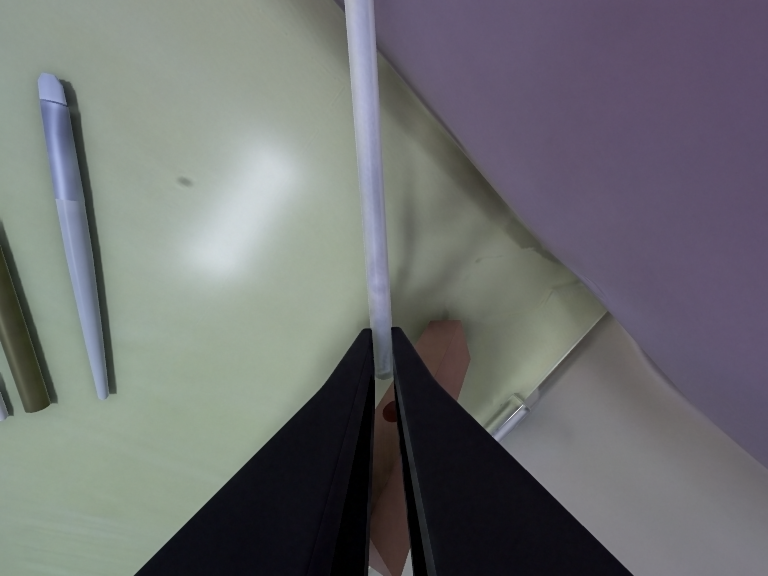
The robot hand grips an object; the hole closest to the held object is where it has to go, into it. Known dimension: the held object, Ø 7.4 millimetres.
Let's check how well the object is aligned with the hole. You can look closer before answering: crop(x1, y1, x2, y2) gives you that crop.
crop(280, 290, 470, 480)
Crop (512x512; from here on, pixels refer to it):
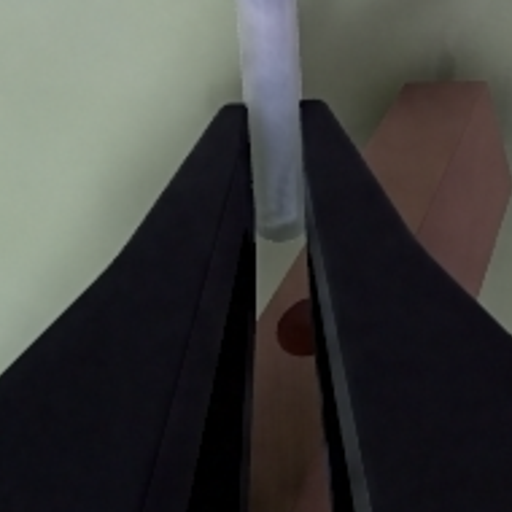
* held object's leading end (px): [281, 232]
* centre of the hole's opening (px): [310, 325]
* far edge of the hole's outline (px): [300, 299]
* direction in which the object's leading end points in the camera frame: [0.06, 0.97, 0.25]
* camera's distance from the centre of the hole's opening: 11.1 cm
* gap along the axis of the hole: 20.1 mm
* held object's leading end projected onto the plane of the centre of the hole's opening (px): [325, 340]
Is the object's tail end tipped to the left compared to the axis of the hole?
no
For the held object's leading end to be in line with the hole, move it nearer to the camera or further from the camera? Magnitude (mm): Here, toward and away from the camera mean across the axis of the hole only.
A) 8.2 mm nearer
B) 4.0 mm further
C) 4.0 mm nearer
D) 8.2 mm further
B
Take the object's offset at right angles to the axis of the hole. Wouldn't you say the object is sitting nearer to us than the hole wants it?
Yes
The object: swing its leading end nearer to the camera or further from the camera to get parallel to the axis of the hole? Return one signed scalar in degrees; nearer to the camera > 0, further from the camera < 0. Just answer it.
-1
